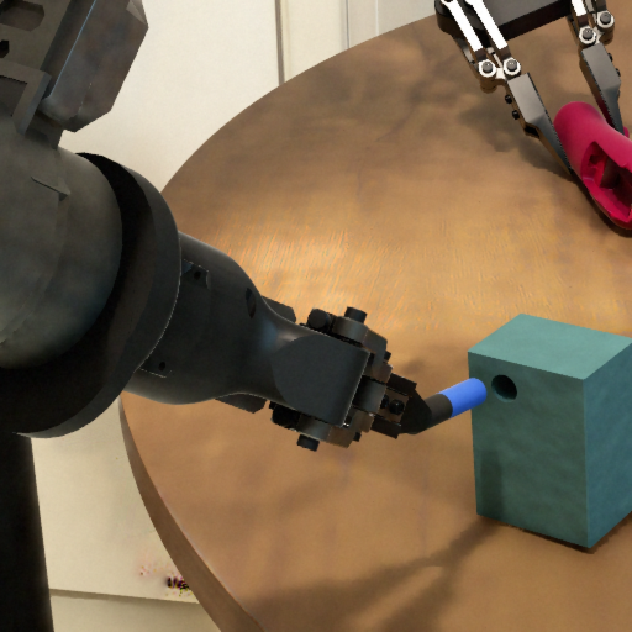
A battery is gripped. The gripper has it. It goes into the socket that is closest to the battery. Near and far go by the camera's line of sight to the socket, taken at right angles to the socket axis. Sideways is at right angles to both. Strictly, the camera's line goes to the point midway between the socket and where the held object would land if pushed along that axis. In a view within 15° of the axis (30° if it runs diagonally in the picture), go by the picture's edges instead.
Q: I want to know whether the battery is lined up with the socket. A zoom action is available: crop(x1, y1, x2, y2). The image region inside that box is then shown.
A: crop(400, 310, 540, 450)
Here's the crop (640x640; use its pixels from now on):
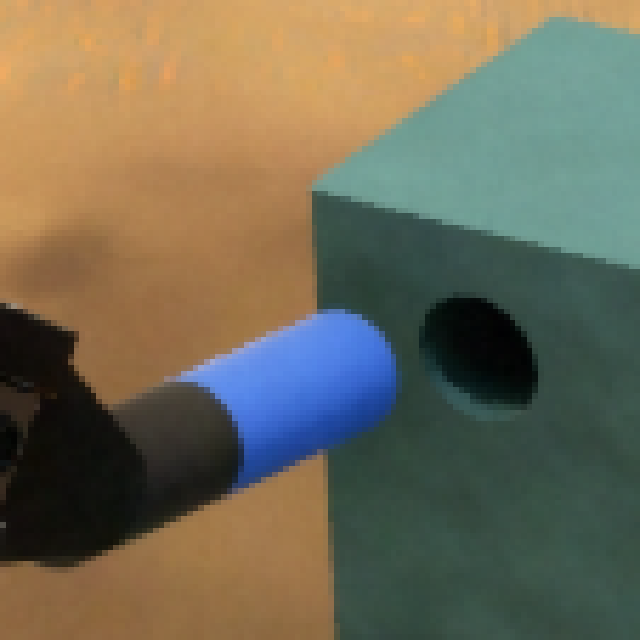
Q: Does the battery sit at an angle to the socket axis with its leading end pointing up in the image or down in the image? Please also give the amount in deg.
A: 7 degrees down
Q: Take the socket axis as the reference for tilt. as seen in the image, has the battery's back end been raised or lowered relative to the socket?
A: it's been raised.
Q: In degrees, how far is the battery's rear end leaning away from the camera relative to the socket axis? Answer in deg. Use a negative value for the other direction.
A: -7
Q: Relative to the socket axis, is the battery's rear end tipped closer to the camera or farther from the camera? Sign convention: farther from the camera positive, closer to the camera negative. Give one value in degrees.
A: -7
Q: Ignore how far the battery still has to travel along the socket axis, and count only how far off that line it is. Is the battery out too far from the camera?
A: Yes
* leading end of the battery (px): [353, 367]
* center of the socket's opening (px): [478, 358]
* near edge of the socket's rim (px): [520, 328]
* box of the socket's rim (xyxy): [419, 295, 537, 421]
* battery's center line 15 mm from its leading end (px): [251, 413]
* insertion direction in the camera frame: [0.61, -0.37, 0.70]
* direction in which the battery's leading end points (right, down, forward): [0.60, -0.22, 0.77]
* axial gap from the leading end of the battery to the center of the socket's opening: 7.9 mm
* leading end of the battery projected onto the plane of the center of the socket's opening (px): [407, 328]
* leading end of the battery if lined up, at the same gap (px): [425, 397]
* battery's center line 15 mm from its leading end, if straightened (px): [250, 442]
